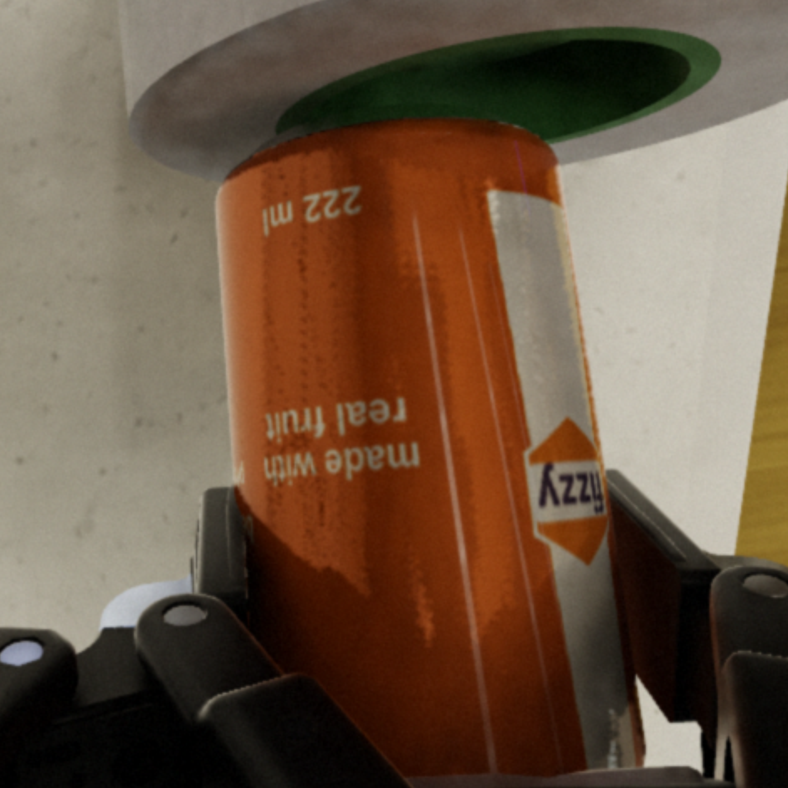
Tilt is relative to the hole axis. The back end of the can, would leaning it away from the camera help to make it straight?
Yes
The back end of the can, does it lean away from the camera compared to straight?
No
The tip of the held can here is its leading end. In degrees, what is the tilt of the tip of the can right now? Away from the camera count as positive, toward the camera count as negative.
+6°
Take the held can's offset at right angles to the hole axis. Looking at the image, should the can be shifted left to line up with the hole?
No
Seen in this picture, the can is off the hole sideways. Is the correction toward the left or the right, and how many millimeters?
Toward the right, 18.6 mm
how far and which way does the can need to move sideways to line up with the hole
18.6 mm right
